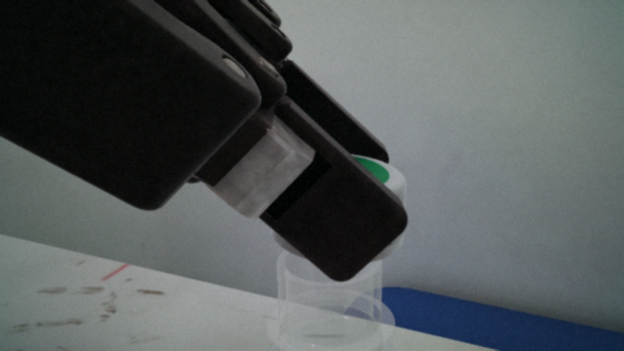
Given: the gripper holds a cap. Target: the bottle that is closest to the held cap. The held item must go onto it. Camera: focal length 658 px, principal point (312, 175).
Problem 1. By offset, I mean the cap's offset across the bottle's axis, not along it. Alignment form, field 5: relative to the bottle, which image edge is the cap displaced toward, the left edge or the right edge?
Right edge
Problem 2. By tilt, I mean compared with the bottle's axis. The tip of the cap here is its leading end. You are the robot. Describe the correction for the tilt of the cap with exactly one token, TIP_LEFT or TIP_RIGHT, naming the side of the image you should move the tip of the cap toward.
TIP_RIGHT
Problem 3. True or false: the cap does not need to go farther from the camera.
True
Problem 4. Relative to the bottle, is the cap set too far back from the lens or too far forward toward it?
Too far back from the lens, 6 mm.
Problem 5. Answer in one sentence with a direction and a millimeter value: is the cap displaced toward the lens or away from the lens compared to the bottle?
It is displaced 6 mm away from the lens.
